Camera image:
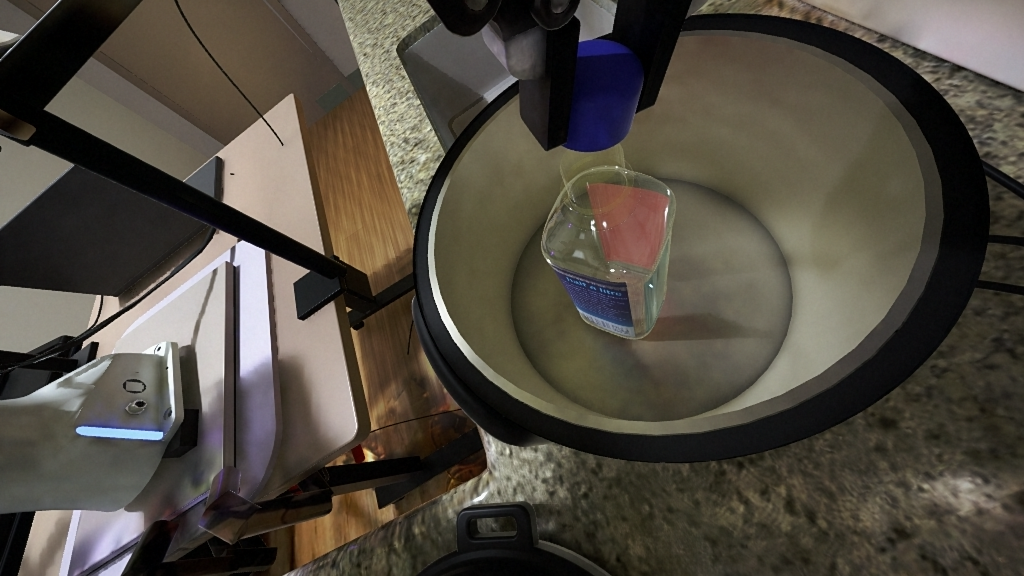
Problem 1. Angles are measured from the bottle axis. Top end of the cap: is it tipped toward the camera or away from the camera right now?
toward

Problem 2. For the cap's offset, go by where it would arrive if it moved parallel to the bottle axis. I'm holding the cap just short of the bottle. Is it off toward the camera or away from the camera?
It's off away from the camera.

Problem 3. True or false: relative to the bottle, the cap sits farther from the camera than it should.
True

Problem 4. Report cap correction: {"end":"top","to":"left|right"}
{"end":"top","to":"left"}

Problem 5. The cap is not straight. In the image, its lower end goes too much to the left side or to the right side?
left

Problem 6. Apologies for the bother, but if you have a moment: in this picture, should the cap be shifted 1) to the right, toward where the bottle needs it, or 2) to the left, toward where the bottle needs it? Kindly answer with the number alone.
2

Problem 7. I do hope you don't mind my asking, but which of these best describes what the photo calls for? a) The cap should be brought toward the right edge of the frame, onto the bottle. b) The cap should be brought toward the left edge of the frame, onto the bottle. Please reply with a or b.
b

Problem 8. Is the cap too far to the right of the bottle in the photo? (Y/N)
Y
